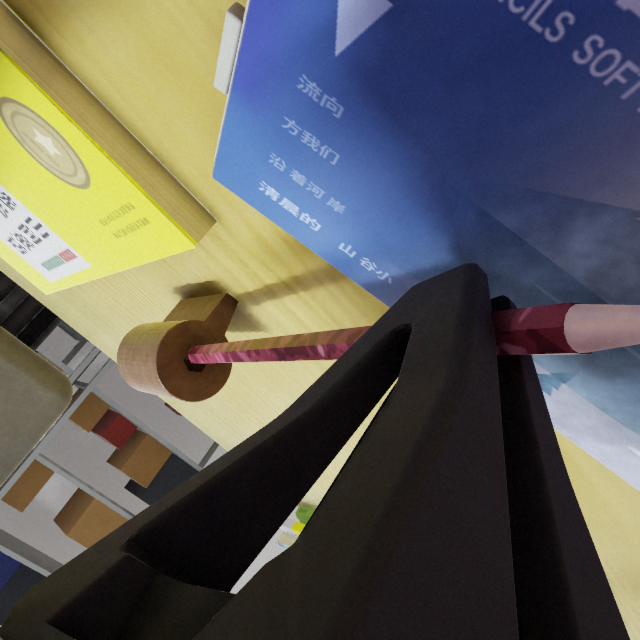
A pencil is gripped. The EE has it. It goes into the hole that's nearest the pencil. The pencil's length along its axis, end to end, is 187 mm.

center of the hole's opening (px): x=195, y=360
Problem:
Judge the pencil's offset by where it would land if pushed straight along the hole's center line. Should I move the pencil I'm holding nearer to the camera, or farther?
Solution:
I should move it farther.
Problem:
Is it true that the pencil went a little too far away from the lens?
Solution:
No
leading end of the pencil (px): x=196, y=354
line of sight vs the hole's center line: 23°
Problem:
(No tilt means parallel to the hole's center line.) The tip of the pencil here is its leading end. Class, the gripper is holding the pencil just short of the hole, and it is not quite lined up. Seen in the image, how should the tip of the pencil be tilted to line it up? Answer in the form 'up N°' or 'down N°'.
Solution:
up 2°
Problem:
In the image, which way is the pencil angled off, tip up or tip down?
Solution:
Tip down
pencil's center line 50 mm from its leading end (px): x=245, y=351
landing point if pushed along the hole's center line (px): x=193, y=354
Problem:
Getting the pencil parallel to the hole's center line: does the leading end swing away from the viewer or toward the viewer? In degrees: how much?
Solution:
toward, 7°
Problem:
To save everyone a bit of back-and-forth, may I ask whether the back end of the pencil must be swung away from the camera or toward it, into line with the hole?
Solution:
Away
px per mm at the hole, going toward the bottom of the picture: 2.7
